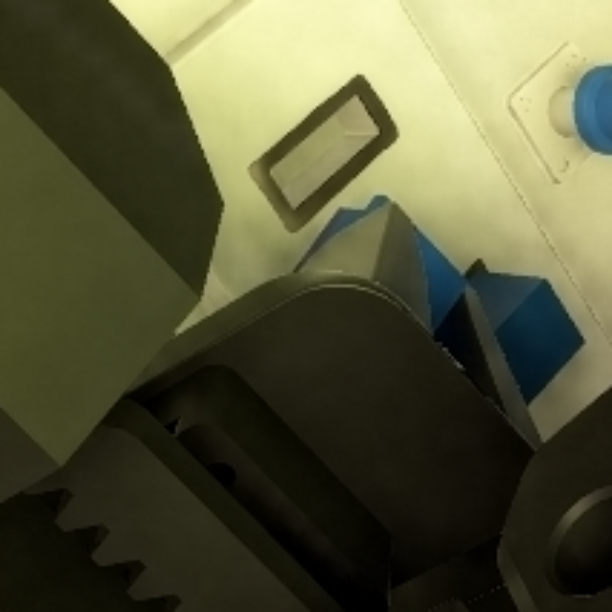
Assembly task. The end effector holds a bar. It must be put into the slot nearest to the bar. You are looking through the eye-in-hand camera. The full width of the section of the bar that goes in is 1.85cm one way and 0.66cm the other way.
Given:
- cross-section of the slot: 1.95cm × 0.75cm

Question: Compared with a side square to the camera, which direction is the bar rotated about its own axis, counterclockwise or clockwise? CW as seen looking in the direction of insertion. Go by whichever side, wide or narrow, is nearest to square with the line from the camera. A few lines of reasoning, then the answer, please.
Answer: Across its leading end, its midline runs from (277, 329) to (354, 222)
Square to the camera, that would run from (308, 344) to (325, 207)
So it's rolled about 33° clockwise
Answer: Clockwise
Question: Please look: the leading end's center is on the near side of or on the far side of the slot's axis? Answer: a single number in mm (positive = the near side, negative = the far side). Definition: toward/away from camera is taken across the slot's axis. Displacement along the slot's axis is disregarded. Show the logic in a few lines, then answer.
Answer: Leading end at (316, 275), slot at (327, 151)
Gap along the axis ≈ 13.0 mm
Pushed straight in, it lands at (270, 269)
Its miss has a component of 49.9 px to the near side
Scale that way ≈ 5.93 px/mm
Offset = 49.9 / 5.93 = 8.4 mm
Answer: 8.4
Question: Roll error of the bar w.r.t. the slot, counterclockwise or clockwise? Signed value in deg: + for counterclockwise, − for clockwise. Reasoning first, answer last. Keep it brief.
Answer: Across its leading end, its midline runs from (277, 329) to (354, 222)
Matched to the slot, that would run from (269, 319) to (362, 232)
So it's rolled about 12° counterclockwise
Answer: 12
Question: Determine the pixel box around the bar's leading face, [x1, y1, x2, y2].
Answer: [261, 207, 369, 345]
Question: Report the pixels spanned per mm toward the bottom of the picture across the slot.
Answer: 6.8
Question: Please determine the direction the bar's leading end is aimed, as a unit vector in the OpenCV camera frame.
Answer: [-0.50, 0.12, 0.86]
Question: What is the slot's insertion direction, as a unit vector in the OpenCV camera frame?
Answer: [-0.50, 0.12, 0.86]
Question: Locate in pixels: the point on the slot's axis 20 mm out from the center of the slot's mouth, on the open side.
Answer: (402, 151)
